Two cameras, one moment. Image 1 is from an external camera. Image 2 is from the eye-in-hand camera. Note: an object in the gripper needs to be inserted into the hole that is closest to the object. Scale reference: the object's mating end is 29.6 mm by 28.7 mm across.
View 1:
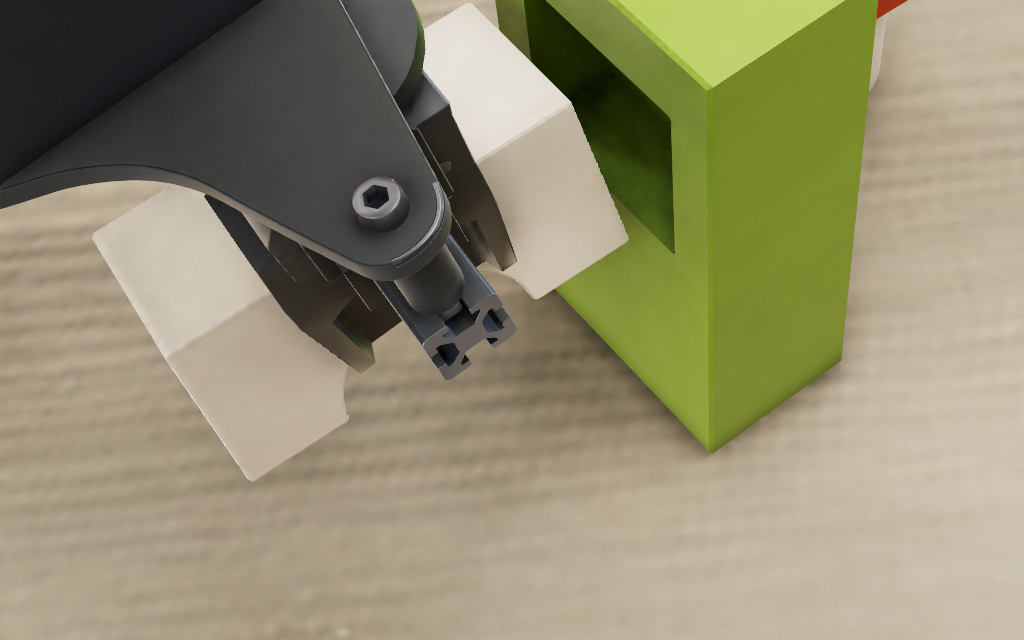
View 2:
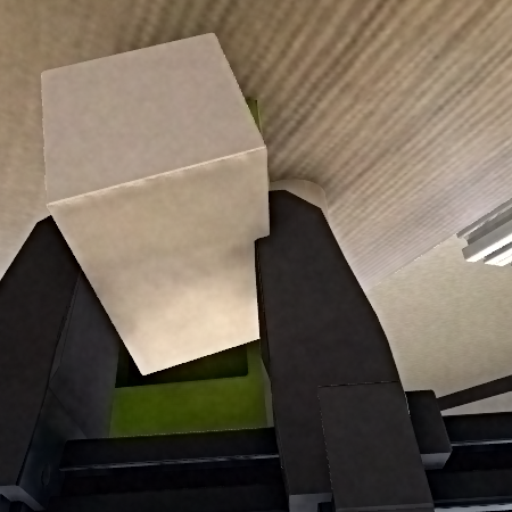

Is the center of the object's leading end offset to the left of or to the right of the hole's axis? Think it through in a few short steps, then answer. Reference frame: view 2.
Leading end at x=194, y=297, hole at x=177, y=311
Gap along the axis ≈ 4.4 mm
Pushed straight in, it lands at x=198, y=303
Its miss has a component of 20.9 px to the right
Scale that way ≈ 4.04 px/mm
Offset = 20.9 / 4.04 = 5.2 mm
Answer: right
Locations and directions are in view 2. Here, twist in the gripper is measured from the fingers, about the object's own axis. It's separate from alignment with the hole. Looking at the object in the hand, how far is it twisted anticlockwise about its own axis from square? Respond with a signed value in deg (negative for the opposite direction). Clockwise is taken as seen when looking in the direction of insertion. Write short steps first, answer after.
Across its leading end, its midline runs from x=133, y=316 to x=254, y=279
Square in the fingers, that would run from x=132, y=302 to x=257, y=293
So it's rolled about 14° anticlockwise
Answer: 14
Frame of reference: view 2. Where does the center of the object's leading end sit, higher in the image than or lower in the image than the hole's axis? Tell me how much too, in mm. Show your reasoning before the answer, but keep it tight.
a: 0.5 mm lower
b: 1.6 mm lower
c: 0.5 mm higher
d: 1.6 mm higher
Leading end at x=194, y=297, hole at x=177, y=311
Gap along the axis ≈ 4.4 mm
Pushed straight in, it lands at x=198, y=303
Its miss has a component of 6.6 px toward the top of the picture
Scale that way ≈ 4.15 px/mm
Offset = 6.6 / 4.15 = 1.6 mm
Answer: d
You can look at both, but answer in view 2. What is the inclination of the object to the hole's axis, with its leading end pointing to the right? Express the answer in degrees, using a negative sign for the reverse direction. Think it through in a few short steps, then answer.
Leading end at x=194, y=297
50 mm back along its center line: x=157, y=160
If it were straight, that would be at x=129, y=190
The difference has a component of 23.8 px to the right
At about 5.94 px/mm, that's 23.8 / 5.94 = 4.0 mm
Its tail end leans asin(4.0 / 50) = 5° that way, so its leading end points to the left
Answer: -5
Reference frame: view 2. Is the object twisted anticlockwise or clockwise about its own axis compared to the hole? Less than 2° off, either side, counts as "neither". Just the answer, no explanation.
anticlockwise
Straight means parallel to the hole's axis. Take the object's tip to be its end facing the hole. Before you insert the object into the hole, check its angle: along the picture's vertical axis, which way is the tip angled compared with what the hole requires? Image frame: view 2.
Down
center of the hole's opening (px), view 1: x=599, y=119
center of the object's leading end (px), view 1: x=552, y=119
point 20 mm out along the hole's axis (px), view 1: x=484, y=194
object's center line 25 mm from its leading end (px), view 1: x=404, y=213
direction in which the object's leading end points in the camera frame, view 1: [0.83, -0.54, 0.13]
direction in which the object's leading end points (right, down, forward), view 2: [0.07, 0.69, 0.72]
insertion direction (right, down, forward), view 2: [0.15, 0.60, 0.79]
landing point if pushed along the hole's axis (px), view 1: x=577, y=103
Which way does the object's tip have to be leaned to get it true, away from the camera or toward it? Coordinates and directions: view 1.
Away
